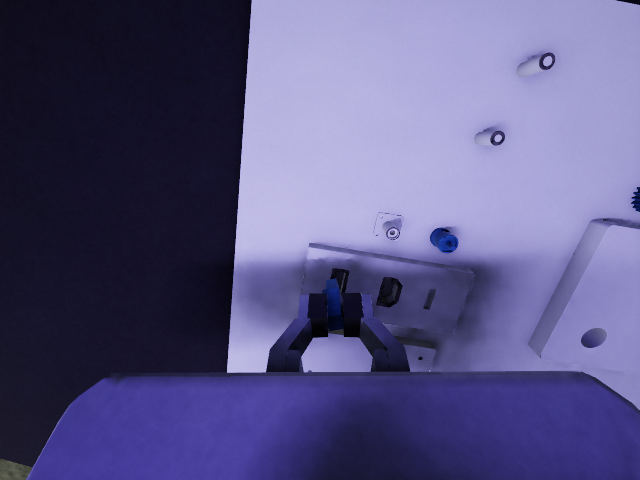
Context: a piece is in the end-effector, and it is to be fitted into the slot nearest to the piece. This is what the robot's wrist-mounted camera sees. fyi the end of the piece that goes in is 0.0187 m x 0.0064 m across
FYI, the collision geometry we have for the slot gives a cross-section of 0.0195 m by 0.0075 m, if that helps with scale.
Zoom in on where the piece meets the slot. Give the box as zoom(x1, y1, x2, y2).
zoom(280, 250, 410, 380)
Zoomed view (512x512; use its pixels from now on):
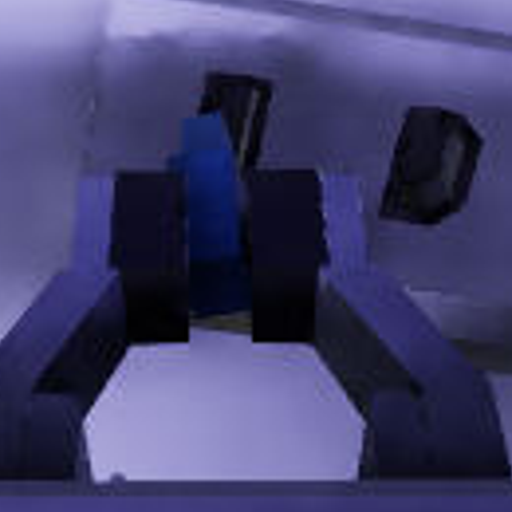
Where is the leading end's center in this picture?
(215, 163)
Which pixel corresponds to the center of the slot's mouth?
(228, 135)
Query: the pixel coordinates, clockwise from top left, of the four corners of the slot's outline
(217, 83), (259, 90), (238, 186), (198, 180)
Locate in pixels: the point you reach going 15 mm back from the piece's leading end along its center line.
(216, 228)
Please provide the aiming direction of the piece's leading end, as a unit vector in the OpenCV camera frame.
[0.04, -0.45, 0.89]
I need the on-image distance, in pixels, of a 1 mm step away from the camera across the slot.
5.0
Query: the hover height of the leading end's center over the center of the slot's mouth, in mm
23.8
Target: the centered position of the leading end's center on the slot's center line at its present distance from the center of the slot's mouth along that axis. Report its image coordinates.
(234, 209)
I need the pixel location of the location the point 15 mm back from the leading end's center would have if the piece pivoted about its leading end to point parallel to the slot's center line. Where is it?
(218, 217)
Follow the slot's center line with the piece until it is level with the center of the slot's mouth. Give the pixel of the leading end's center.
(212, 94)
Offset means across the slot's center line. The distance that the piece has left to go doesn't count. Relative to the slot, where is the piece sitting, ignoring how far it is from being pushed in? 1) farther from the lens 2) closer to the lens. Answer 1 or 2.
2
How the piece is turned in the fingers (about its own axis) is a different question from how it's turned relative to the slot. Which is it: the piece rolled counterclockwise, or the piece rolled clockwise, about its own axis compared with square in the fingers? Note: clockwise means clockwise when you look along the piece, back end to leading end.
counterclockwise
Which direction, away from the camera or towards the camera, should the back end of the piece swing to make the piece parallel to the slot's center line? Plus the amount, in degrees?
7 deg towards
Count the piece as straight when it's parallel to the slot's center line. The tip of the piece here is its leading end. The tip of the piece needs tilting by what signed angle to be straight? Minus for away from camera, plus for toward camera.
-7°
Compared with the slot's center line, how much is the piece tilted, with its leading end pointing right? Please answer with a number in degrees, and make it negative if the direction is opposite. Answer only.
1
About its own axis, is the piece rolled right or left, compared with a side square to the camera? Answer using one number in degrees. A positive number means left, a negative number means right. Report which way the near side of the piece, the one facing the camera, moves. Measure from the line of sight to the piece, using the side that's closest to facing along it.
13
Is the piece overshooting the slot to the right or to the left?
left
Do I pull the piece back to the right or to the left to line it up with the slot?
right
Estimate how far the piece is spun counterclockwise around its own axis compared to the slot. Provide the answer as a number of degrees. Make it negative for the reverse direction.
24
